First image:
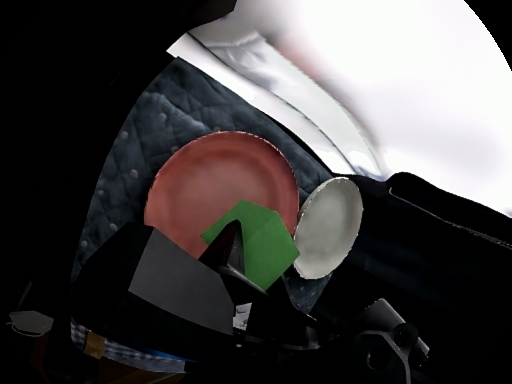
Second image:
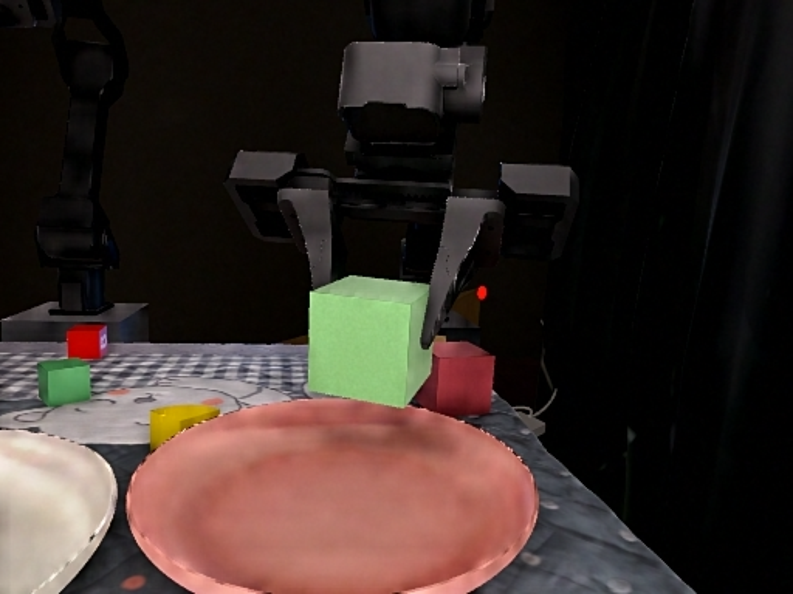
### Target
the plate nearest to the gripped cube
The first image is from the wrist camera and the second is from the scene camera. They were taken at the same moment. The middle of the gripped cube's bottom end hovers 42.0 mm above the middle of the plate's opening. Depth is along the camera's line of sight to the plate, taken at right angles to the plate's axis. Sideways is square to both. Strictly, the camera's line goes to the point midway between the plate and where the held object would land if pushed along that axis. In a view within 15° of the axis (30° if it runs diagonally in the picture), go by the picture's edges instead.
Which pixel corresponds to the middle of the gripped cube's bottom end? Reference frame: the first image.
(236, 235)
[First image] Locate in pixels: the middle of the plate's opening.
(233, 220)
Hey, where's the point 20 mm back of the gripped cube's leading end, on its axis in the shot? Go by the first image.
(247, 243)
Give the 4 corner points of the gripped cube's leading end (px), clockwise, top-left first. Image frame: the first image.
(199, 235), (242, 198), (266, 235), (230, 269)
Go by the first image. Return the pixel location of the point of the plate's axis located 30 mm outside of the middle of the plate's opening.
(245, 230)
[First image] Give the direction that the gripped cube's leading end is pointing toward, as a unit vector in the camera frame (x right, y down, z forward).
[-0.54, -0.16, 0.83]
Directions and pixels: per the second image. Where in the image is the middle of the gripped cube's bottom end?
(372, 381)
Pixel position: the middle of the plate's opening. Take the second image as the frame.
(341, 464)
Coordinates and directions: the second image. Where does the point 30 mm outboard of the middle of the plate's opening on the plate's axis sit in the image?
(343, 408)
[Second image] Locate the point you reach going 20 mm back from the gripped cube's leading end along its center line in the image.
(374, 345)
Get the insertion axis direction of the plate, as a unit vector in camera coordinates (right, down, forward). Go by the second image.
[-0.06, 0.99, 0.15]
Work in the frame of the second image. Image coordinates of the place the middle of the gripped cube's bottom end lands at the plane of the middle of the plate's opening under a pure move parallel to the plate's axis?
(368, 457)
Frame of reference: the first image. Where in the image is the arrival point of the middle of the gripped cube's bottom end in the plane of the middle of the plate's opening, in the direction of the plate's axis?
(220, 220)
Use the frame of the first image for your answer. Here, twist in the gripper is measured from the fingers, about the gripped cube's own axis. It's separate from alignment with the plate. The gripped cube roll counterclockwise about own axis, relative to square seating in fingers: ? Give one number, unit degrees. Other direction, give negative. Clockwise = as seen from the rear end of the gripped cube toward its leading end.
-9
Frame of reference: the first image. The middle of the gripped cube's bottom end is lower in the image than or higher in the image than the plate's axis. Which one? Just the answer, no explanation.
Lower
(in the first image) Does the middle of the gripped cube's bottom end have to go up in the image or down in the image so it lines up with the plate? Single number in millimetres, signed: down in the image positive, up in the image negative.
-10
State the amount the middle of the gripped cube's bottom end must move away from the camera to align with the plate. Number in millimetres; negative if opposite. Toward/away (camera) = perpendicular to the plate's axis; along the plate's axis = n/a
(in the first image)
+13
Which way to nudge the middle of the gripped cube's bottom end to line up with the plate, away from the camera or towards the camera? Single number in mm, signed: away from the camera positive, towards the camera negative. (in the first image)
+13
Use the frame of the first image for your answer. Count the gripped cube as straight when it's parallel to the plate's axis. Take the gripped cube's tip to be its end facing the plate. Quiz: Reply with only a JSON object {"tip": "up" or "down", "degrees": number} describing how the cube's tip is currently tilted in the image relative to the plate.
{"tip": "down", "degrees": 4}
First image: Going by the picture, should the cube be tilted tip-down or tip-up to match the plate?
tip-up
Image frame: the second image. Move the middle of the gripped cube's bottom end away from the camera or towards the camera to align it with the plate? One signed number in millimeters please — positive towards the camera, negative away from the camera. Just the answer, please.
+8
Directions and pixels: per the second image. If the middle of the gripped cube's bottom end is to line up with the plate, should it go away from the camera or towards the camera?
Towards
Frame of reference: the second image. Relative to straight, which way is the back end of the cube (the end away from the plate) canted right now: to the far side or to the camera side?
Camera side
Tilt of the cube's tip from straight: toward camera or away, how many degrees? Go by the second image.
Away, 4°
